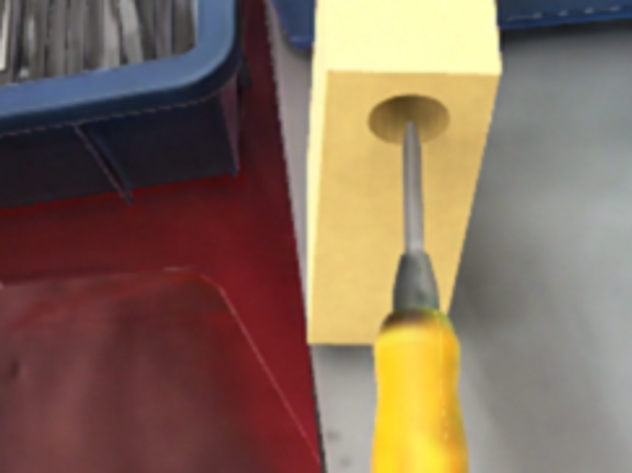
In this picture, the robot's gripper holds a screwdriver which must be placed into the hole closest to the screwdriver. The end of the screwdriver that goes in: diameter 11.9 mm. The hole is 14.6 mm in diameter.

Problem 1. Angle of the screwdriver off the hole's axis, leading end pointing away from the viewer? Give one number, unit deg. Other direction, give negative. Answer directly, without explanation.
-6

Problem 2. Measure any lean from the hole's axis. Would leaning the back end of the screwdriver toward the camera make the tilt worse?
No

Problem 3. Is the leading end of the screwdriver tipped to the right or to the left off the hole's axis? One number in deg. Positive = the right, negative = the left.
1

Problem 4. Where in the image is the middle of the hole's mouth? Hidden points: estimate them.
x=409, y=120

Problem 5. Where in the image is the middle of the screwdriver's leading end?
x=410, y=123

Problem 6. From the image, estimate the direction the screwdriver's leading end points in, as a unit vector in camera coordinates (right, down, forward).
[-0.01, -0.90, 0.44]

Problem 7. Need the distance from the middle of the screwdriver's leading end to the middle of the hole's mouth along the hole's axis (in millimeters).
1.4 mm

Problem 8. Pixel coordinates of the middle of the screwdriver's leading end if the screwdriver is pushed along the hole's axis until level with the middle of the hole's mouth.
x=410, y=117

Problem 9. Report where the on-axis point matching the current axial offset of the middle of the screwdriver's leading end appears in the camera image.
x=409, y=126
